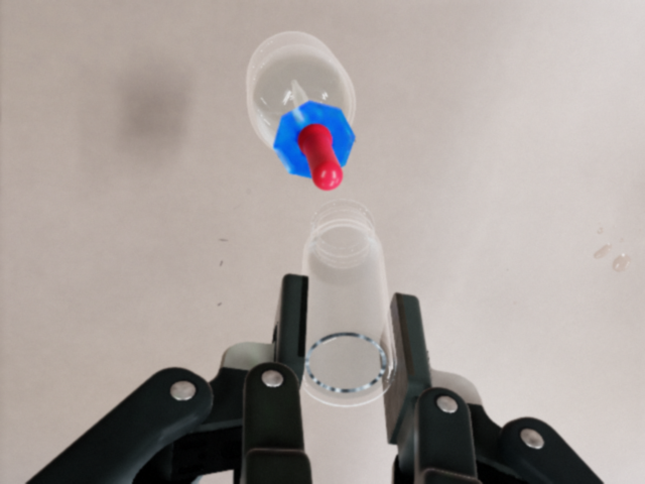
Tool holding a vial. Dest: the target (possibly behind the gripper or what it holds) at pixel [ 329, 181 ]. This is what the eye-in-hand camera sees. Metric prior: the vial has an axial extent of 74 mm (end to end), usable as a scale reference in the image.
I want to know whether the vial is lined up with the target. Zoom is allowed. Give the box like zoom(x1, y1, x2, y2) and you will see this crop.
zoom(260, 140, 420, 300)
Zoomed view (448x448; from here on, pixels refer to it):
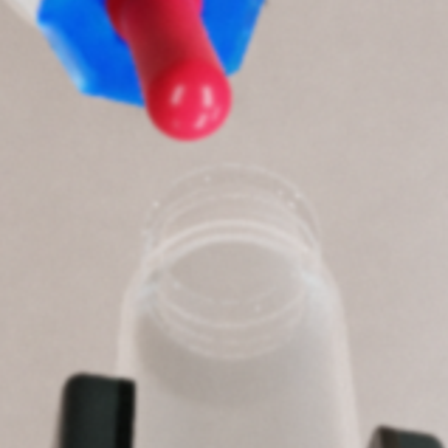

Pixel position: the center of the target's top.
[193, 114]

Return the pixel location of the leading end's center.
[230, 240]

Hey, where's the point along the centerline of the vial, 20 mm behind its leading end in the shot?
[232, 326]

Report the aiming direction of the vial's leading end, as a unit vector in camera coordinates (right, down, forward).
[0.02, -0.54, 0.84]

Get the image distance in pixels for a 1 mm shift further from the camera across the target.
6.2

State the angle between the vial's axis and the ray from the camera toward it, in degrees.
31 deg

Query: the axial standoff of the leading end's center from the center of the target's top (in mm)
28 mm

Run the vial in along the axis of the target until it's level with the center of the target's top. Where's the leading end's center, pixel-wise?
[196, 143]

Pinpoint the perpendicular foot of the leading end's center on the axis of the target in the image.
[227, 209]

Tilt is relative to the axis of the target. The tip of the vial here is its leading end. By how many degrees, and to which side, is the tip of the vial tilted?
9° to the right

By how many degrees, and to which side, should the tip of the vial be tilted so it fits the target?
9° to the left

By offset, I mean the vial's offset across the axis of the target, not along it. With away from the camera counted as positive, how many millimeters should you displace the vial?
-5 mm

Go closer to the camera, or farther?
Closer.
